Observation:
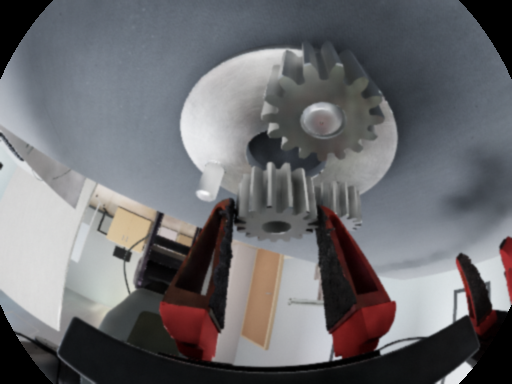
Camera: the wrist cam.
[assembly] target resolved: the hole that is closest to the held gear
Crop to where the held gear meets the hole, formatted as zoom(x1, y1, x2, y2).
zoom(220, 110, 380, 270)
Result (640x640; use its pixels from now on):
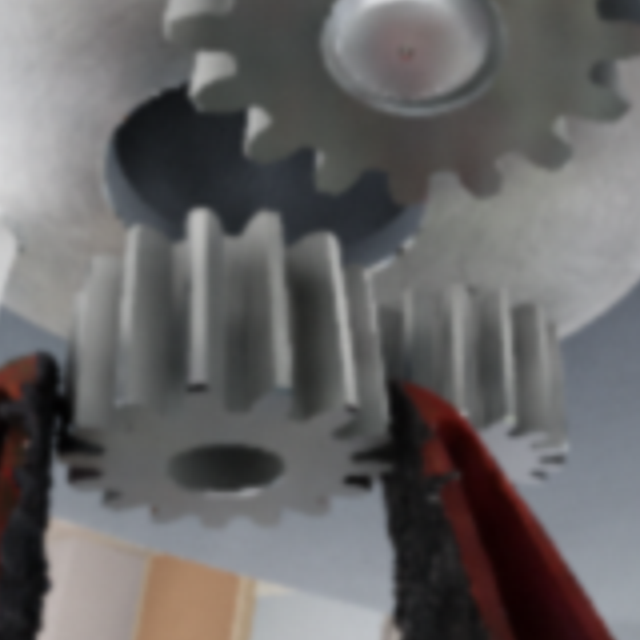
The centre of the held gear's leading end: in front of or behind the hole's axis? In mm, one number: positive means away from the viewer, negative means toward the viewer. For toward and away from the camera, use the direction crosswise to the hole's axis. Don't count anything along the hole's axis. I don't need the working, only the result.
1
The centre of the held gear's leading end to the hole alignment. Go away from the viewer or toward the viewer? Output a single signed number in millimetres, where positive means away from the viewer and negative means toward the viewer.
-1
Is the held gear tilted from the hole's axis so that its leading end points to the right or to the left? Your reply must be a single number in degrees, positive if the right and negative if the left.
-7.4
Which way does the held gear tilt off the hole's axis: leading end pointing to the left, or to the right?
left
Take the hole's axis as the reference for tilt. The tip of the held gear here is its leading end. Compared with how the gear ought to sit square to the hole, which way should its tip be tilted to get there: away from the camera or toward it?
Toward it
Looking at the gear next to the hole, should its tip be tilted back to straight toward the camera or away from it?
Its tip should be tilted back toward the camera.
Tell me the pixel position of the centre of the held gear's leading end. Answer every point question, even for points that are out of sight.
(224,309)
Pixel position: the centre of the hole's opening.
(263,198)
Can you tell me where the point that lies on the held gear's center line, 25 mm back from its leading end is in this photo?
(225,471)
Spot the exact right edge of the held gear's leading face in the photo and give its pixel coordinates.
(369,314)
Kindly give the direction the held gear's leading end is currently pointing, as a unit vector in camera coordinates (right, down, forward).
[0.05, -0.82, 0.57]
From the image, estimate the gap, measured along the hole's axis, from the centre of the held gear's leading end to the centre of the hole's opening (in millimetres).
21 mm
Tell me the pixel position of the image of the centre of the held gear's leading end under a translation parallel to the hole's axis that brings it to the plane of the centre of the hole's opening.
(239,198)
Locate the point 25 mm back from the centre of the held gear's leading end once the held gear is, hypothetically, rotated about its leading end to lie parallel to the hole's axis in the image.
(198,475)
